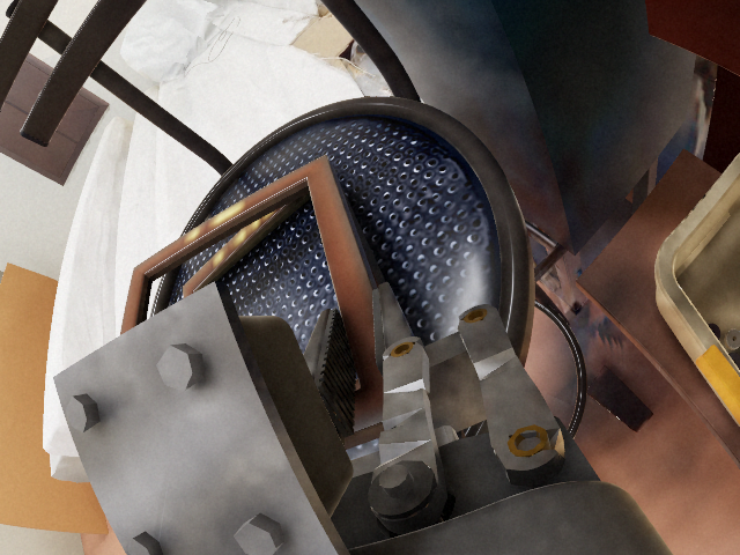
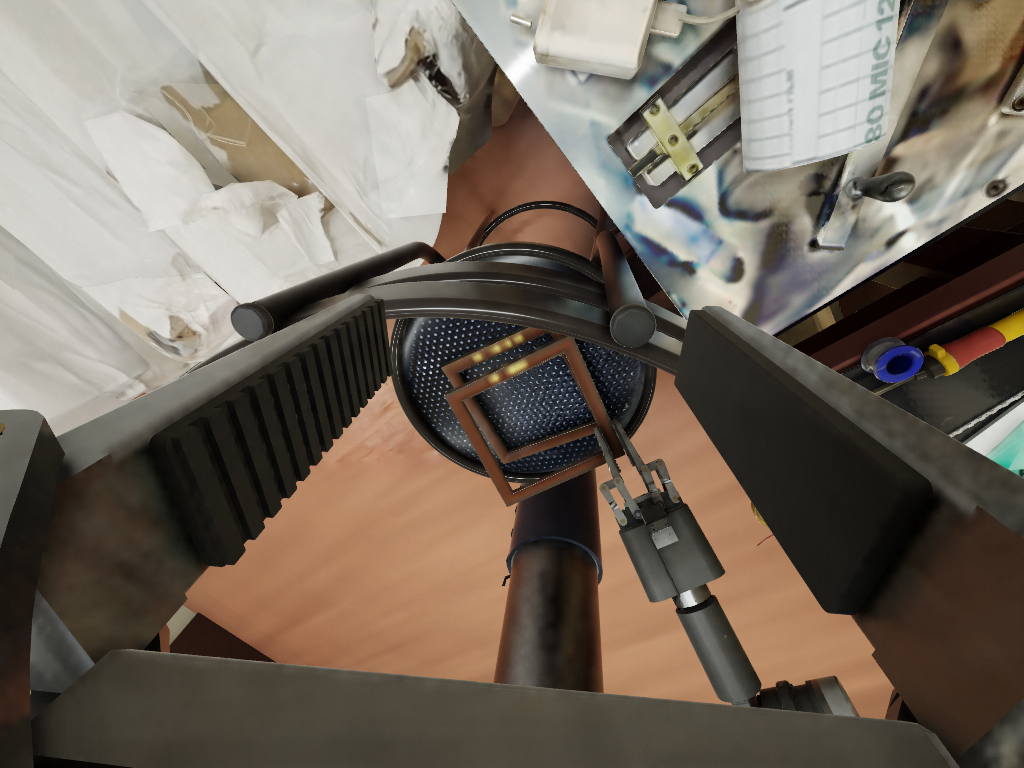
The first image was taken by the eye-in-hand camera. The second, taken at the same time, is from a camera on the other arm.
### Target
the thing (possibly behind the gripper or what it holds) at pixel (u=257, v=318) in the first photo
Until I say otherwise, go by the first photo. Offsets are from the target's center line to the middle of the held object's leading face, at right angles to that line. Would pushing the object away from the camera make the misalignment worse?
No
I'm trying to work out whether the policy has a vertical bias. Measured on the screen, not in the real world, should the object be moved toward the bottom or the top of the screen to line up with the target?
Top
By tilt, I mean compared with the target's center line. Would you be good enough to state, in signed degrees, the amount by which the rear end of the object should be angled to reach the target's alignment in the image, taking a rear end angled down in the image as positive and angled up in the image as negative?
+14°
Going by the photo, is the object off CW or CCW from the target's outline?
It's off 2° CW.
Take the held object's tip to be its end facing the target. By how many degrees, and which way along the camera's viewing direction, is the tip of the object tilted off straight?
6° away from the camera
